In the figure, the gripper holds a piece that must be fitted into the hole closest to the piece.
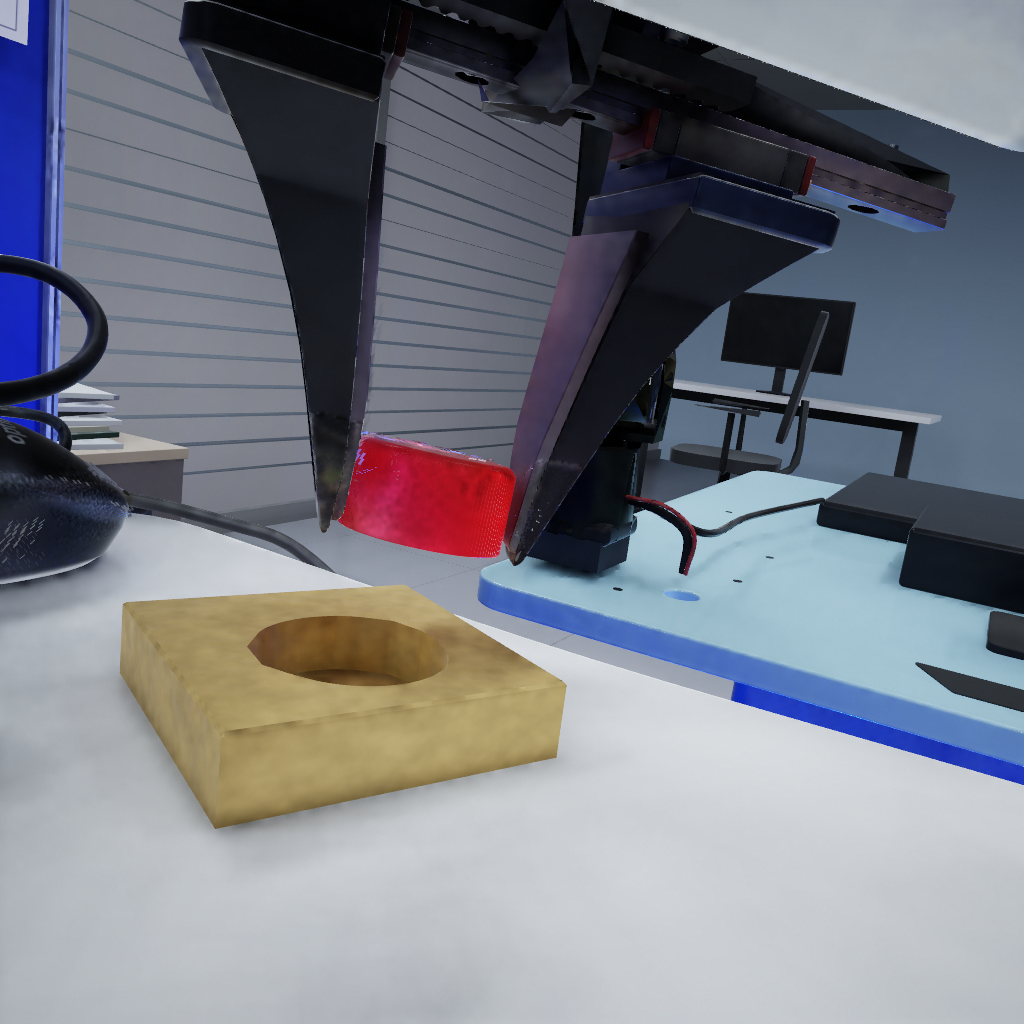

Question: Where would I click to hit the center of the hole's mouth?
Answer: (351, 647)

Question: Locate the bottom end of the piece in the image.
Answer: (413, 541)

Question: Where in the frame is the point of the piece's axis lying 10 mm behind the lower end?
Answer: (425, 490)

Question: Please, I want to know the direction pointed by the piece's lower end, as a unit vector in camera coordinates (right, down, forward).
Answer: [-0.23, 0.97, 0.08]

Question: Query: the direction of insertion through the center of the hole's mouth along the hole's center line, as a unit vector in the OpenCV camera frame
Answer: [-0.12, 0.97, 0.19]

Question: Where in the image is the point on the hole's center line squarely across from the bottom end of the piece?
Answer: (360, 553)

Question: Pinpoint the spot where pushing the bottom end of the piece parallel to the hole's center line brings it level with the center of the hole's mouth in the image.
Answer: (404, 627)

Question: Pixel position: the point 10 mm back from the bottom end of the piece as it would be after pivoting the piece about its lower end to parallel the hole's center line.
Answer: (419, 490)

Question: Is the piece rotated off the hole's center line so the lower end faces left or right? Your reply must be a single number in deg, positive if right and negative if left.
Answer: -6.6

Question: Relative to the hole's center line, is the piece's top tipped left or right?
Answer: right

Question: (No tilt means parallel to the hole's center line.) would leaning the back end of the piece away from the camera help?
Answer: no

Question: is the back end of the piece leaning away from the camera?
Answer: yes

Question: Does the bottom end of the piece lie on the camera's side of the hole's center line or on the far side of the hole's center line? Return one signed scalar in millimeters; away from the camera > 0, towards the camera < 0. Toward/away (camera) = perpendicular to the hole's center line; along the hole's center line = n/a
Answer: 13.6

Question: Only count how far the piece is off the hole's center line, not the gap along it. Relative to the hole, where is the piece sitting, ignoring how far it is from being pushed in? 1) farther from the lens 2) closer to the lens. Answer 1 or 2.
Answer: 1
